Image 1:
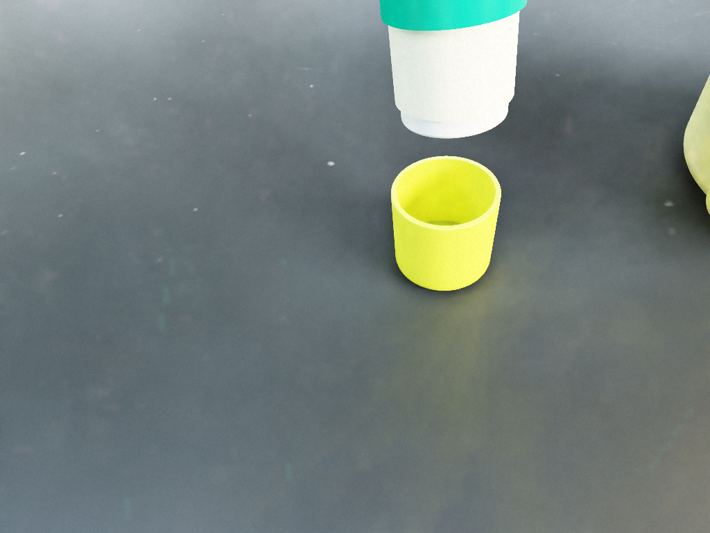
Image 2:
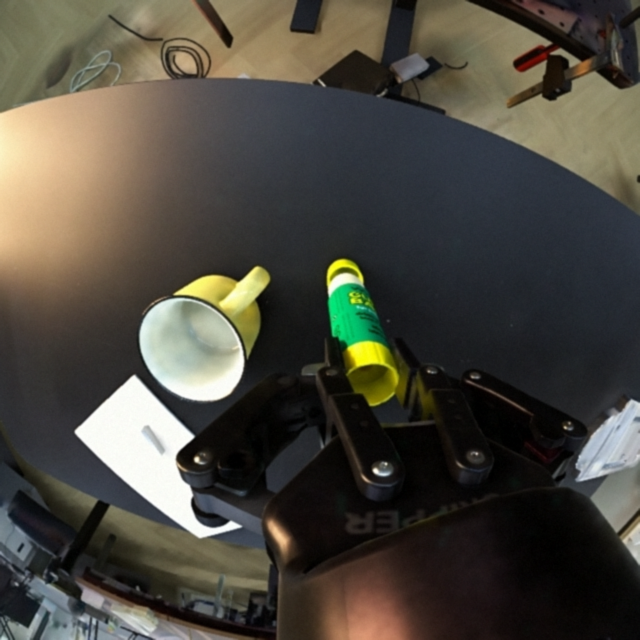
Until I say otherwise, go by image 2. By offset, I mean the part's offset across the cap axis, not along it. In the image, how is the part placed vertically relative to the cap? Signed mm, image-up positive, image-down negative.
+2.7 mm
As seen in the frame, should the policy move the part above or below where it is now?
Below
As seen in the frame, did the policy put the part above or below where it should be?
Above
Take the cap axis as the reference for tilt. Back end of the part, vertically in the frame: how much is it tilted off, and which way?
10°, down
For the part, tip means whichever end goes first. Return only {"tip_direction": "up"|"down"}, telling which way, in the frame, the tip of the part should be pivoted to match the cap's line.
{"tip_direction": "down"}
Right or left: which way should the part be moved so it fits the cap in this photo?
right
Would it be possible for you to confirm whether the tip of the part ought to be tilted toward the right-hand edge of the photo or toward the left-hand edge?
It ought to be tilted toward the right-hand edge.
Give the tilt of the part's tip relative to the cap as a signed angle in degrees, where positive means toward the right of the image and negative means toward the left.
-4°
